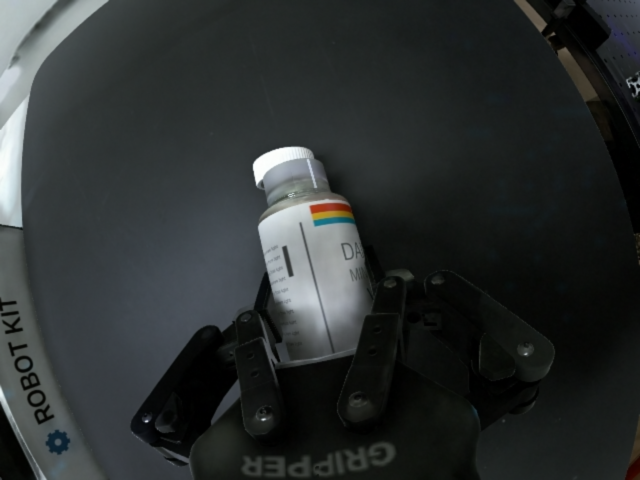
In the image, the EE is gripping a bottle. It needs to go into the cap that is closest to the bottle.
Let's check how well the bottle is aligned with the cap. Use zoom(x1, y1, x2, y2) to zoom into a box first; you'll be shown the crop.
zoom(130, 70, 470, 410)
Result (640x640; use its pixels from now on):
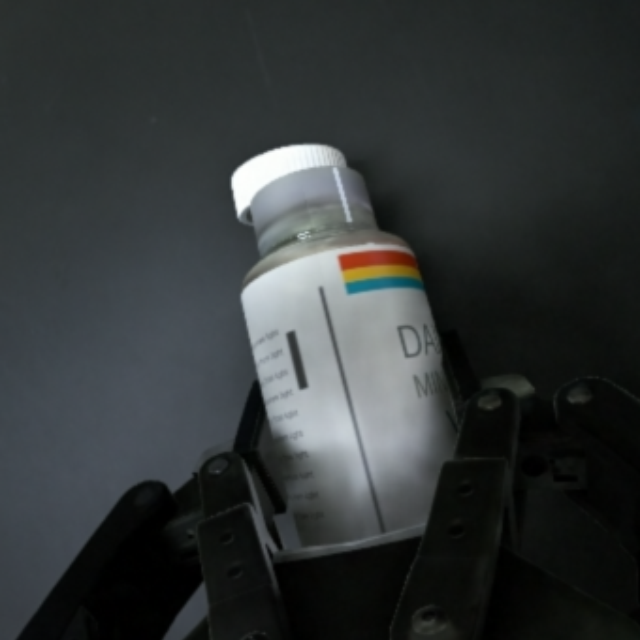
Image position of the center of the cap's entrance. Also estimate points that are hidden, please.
(296, 206)
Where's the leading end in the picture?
(307, 195)
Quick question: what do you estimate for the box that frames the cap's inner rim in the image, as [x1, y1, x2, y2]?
[246, 187, 346, 224]
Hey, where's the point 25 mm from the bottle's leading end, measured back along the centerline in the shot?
(326, 273)
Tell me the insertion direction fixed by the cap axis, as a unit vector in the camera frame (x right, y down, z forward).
[-0.23, -0.97, 0.07]
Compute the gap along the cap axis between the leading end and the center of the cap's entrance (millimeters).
4
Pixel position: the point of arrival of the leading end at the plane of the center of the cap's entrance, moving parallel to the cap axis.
(304, 182)
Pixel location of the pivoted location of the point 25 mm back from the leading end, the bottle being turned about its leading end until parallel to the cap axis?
(326, 276)
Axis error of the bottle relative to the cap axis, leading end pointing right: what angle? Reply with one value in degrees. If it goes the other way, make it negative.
-1
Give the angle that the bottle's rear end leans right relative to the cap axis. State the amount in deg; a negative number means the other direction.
1
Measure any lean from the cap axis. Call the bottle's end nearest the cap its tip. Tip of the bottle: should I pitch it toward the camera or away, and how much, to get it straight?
Toward, 7°
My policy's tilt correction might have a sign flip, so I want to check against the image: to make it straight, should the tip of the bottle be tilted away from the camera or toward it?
The tip should be tilted toward the camera.
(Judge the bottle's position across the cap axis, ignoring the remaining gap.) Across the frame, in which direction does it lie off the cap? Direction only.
right
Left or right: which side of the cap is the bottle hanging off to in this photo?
right
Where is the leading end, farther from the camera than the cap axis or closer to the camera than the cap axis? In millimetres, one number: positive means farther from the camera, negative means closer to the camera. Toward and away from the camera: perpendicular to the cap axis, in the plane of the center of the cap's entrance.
-22
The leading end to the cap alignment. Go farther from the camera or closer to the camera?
Farther
